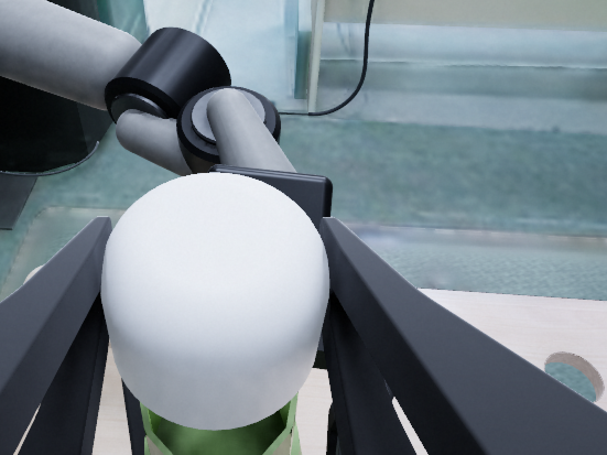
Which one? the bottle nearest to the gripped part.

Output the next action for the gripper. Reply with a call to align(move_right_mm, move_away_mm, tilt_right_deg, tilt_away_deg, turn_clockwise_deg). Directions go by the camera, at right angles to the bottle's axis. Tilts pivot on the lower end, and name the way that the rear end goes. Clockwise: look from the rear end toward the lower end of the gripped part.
align(-0.2, -2.3, -3, 1, 0)

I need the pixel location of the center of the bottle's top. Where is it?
(218, 390)

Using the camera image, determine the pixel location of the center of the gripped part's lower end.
(214, 325)

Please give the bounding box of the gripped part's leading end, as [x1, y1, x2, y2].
[111, 243, 316, 431]

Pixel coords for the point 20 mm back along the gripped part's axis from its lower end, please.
(216, 267)

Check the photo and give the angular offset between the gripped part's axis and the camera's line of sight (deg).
31

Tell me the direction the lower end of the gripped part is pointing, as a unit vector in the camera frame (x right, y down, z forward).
[-0.02, 0.75, 0.66]

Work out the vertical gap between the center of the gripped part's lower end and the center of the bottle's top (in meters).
0.0242

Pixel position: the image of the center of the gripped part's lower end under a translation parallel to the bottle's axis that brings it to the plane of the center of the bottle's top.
(218, 381)
